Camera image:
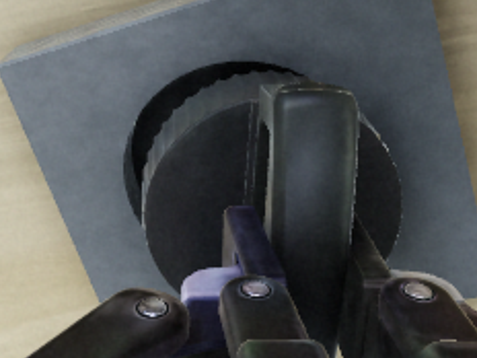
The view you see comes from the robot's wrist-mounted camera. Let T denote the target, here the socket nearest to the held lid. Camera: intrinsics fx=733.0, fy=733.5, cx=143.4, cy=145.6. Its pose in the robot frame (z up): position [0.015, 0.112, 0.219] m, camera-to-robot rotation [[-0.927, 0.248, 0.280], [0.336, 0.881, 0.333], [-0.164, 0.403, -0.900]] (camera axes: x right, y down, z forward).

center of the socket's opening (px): (242, 178)
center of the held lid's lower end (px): (261, 184)
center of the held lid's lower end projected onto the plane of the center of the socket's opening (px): (261, 174)
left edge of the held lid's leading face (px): (141, 183)
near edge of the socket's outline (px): (250, 60)
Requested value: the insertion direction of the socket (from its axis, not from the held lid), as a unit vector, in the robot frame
[0.00, 0.00, -1.00]
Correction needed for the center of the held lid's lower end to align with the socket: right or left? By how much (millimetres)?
left, 5.5 mm
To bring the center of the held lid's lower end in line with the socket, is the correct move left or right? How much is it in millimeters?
left, 5.5 mm
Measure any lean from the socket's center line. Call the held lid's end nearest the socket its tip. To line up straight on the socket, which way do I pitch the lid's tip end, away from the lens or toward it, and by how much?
Toward the lens, 2°
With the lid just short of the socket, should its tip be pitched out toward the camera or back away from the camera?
Out toward the camera
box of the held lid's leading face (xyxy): [142, 69, 381, 286]
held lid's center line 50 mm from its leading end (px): (291, 278)
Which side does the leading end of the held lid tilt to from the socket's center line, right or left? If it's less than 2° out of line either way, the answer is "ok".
left
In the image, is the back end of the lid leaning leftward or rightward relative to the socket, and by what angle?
Rightward, 9°
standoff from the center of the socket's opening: 6.4 mm
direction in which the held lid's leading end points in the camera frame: [0.01, -0.38, 0.93]
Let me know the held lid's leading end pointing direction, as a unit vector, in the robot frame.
[0.16, -0.02, -0.99]
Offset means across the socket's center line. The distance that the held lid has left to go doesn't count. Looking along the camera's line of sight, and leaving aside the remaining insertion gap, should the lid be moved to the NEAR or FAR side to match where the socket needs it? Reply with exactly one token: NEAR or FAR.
FAR
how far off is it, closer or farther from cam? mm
closer, 1.6 mm
